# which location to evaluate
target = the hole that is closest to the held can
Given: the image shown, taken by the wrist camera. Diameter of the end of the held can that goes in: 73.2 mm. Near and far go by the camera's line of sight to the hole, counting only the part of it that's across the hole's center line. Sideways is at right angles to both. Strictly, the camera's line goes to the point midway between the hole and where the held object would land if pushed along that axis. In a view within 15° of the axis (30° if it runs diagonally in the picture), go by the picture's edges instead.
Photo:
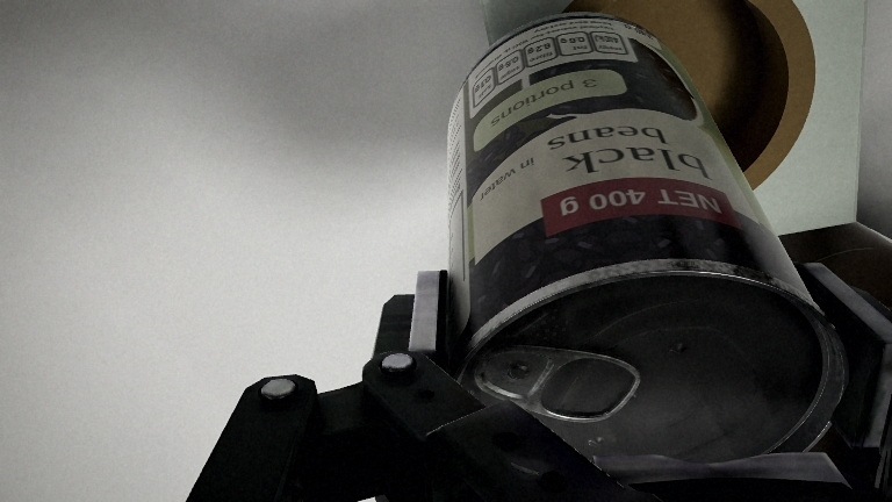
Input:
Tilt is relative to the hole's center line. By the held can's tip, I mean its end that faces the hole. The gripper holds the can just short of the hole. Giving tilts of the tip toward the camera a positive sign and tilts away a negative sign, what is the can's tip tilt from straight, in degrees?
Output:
+9°

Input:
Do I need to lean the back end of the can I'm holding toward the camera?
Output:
Yes.
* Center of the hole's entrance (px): (665, 104)
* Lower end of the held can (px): (568, 126)
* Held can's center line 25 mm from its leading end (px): (579, 173)
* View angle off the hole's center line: 24°
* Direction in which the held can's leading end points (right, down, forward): [0.00, -0.65, 0.76]
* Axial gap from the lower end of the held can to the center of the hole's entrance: 15.9 mm
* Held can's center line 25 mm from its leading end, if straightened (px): (576, 161)
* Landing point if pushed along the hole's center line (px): (563, 108)
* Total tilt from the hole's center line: 9°
